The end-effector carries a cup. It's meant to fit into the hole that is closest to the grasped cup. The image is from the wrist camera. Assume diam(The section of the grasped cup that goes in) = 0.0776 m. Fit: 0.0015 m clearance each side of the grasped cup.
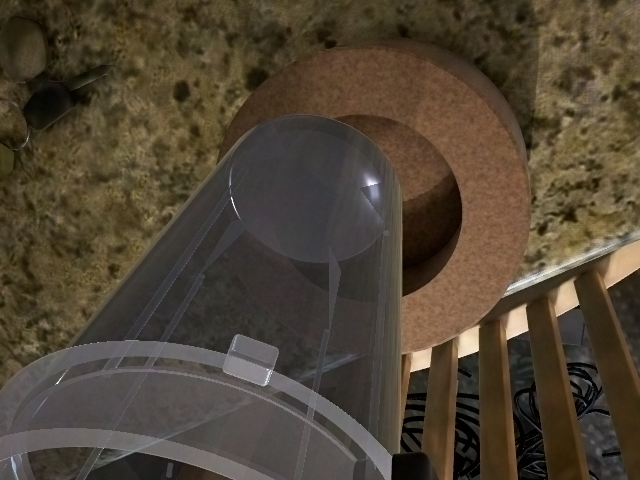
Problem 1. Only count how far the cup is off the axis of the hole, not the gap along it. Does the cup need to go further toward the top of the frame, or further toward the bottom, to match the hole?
Further toward the bottom
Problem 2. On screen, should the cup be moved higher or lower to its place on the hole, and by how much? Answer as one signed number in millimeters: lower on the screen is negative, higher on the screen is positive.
-9.7 mm
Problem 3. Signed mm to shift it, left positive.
-18.0 mm
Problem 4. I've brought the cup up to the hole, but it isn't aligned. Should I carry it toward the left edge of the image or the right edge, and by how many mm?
The right edge, 18.0 mm
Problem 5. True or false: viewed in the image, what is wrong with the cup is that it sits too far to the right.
False
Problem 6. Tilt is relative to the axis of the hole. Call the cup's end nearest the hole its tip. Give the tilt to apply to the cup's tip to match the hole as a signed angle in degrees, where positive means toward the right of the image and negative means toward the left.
+4°
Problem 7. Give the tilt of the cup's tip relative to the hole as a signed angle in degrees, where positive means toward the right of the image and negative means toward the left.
-4°
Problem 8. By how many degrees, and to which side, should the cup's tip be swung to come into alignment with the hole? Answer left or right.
4 degrees, right
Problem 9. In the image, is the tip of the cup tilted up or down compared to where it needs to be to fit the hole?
up
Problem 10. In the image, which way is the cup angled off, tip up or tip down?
Tip up
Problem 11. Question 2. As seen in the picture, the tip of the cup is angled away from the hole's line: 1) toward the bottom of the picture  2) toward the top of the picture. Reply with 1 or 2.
2
